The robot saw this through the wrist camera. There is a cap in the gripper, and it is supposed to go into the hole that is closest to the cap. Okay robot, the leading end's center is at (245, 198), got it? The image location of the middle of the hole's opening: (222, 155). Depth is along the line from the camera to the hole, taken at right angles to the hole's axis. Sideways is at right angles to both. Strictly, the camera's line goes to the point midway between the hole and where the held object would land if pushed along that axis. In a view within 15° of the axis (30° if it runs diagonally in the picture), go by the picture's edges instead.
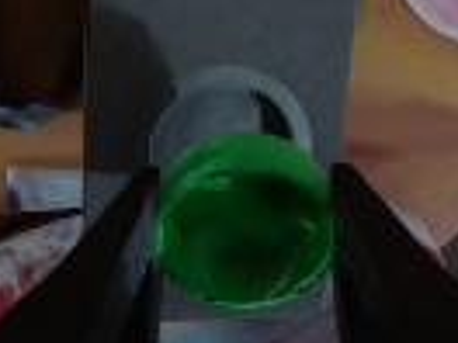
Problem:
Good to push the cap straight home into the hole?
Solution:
No. Tilt the cap's tail end 16 degrees to the right and 12 degrees nearer to the camera, pivoting on its leading end. Then slide it straight in.
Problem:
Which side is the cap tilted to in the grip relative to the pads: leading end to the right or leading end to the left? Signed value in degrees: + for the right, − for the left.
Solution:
0
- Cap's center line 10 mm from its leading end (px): (246, 239)
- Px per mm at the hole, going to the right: 4.8
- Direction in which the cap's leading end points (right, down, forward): [-0.01, -0.49, 0.87]
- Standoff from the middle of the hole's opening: 23.1 mm
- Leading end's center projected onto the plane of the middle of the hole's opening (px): (224, 156)
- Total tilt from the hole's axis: 20 degrees
